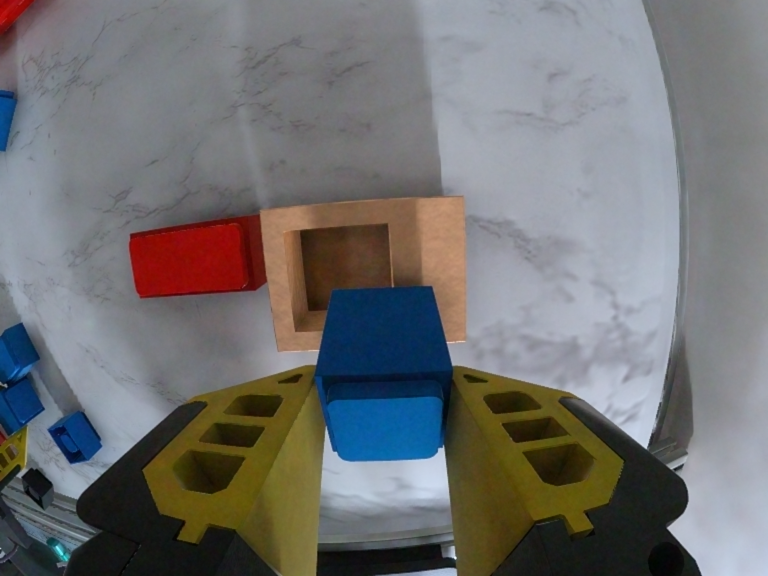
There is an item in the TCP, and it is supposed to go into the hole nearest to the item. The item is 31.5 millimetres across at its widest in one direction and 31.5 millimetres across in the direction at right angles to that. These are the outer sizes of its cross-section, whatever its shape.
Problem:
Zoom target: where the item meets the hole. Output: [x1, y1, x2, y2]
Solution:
[260, 180, 560, 480]
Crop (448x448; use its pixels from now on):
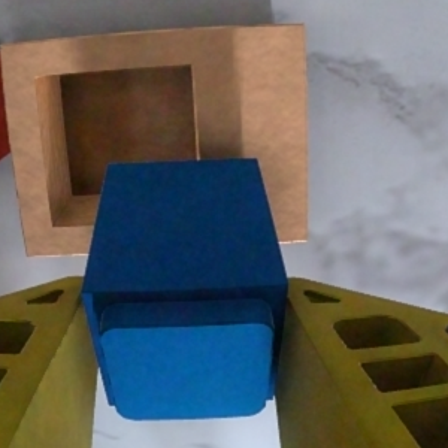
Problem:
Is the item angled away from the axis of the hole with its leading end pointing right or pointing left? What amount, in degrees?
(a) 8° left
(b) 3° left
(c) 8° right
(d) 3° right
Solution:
b
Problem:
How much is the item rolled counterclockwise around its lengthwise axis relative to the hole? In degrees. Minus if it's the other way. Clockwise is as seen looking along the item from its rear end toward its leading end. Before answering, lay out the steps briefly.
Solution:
Across its leading end, its midline runs from [115, 223] to [255, 218]
Matched to the hole, that would run from [115, 224] to [255, 217]
So it's rolled about 1° clockwise
Final answer: -1
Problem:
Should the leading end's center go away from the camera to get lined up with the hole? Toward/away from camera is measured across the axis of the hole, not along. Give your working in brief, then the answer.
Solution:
Leading end at [185, 221], hole at [119, 149]
Gap along the axis ≈ 7.1 mm
Pushed straight in, it lands at [184, 210]
Its miss has a component of 49.6 px away from the camera
Scale that way ≈ 4.14 px/mm
Offset = 49.6 / 4.14 = 12.0 mm
Final answer: No
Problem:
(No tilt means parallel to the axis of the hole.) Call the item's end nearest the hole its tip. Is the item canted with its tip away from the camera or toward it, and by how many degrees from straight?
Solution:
Tip toward the camera, 16°
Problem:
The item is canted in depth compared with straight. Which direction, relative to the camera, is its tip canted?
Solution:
Toward the camera
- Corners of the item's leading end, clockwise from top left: [106, 163], [257, 157], [252, 270], [122, 275]
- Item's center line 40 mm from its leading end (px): [188, 363]
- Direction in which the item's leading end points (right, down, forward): [-0.01, -0.50, 0.86]
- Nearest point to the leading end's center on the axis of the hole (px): [115, 156]
